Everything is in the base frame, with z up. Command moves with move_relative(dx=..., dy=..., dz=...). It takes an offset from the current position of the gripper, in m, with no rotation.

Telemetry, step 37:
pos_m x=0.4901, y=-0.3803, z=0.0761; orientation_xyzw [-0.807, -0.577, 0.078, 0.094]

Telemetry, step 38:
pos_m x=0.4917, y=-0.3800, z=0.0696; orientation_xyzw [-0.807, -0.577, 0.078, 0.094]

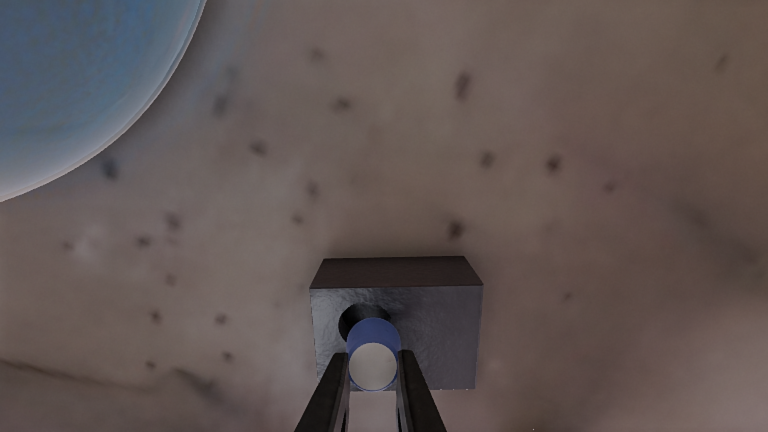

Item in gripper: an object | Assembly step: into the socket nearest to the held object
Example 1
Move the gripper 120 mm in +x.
move_relative(dx=0.1200, dy=0.0000, dz=0.0000)
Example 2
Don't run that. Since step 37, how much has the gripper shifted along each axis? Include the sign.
x=0.0016, y=0.0003, z=-0.0065
